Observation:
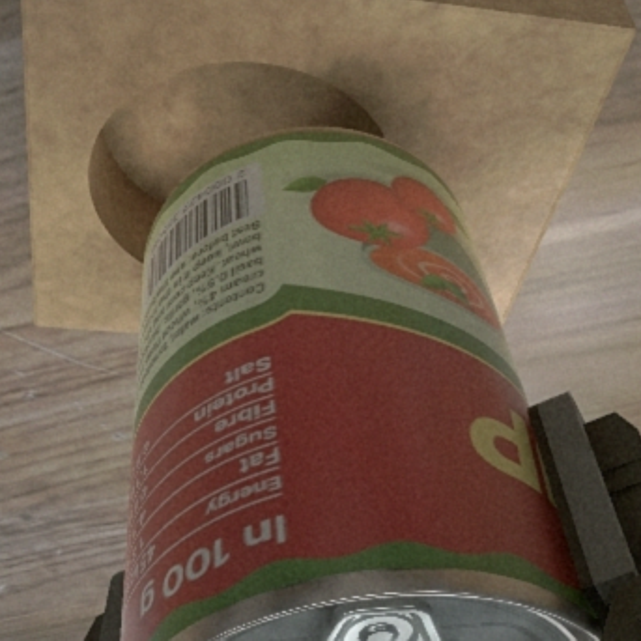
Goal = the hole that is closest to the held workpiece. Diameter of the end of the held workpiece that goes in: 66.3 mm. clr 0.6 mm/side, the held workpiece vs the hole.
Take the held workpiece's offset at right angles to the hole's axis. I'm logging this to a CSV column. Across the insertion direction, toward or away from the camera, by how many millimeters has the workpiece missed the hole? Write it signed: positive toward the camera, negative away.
1.0
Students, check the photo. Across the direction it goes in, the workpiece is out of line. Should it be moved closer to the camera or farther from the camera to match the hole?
Farther
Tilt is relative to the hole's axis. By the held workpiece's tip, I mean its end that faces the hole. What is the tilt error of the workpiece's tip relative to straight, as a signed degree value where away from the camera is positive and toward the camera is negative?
+7°
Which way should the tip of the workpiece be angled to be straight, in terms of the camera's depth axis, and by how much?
Toward the camera, 7°
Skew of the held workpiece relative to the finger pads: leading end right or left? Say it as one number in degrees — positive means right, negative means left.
0
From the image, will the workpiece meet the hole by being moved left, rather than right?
Yes
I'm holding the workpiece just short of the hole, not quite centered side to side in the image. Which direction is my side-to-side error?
Rightward.
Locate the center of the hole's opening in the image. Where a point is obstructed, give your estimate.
(243, 189)
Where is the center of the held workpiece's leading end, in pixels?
(307, 256)
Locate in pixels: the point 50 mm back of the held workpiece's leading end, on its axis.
(332, 439)
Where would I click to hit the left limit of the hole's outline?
(89, 191)
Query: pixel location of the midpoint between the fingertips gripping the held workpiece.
(358, 521)
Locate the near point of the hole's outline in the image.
(237, 61)
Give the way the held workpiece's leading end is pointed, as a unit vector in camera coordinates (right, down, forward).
[-0.10, -0.63, 0.77]
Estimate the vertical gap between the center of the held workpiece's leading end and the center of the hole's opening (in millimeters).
22.1 mm
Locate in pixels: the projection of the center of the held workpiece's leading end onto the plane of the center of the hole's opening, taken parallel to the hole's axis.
(303, 185)
